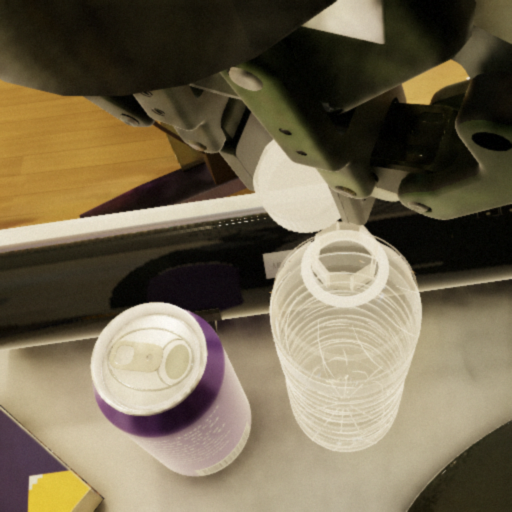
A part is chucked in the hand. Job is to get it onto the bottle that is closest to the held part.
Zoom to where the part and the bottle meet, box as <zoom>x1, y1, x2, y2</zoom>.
<zoom>190, 50, 440, 300</zoom>
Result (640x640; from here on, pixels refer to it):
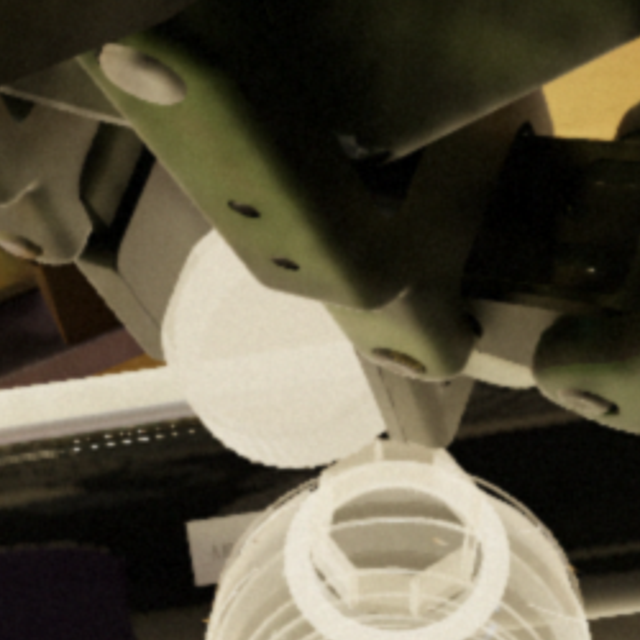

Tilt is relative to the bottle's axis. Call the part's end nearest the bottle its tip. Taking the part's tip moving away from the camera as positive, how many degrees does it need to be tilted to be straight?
-18°

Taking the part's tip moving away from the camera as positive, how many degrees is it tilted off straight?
18°

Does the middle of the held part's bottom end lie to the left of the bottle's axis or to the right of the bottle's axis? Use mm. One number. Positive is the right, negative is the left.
-11.5

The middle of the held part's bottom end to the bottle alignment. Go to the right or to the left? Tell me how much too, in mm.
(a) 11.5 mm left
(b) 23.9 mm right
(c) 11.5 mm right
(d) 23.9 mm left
c

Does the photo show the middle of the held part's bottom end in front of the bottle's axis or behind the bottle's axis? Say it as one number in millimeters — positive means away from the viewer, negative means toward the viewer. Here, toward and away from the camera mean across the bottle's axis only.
+5.0

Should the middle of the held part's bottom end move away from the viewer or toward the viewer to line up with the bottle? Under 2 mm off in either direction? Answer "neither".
Toward

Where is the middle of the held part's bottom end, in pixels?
(300, 353)

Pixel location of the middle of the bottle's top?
(396, 510)

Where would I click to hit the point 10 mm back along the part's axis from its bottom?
(285, 326)

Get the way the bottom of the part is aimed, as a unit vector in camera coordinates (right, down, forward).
[0.26, 0.21, 0.94]

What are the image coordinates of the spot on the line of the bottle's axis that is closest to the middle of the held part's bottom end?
(397, 382)

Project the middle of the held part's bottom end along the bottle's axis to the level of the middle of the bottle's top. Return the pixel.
(311, 482)
